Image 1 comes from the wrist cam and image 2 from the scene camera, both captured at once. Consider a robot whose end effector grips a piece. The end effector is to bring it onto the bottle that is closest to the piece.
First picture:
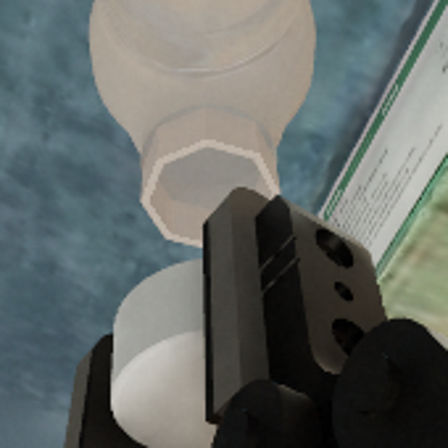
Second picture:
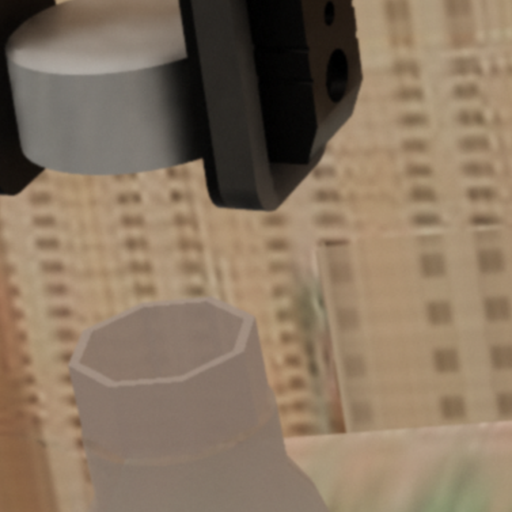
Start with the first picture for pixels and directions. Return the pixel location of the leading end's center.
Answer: (215, 328)
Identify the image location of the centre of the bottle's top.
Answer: (211, 197)
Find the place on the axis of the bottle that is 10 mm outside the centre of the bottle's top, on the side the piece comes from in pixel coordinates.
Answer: (212, 232)
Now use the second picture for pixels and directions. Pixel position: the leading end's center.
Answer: (140, 127)
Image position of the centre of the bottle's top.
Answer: (161, 340)
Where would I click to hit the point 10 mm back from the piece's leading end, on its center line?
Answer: (129, 52)
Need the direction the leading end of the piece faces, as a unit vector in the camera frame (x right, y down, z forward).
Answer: [0.16, 0.90, 0.41]
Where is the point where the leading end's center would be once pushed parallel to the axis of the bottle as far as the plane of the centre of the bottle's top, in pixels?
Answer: (183, 336)
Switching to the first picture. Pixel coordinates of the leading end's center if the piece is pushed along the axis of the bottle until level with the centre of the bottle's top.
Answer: (209, 210)
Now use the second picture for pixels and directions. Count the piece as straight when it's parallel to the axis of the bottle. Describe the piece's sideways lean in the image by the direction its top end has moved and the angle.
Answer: Right, 2.9°
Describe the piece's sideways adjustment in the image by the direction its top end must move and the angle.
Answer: Left, 2.9°
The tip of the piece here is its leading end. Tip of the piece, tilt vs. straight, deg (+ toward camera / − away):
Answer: 1.6°
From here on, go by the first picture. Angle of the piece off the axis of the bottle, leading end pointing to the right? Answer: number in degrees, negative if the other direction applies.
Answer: -1.3
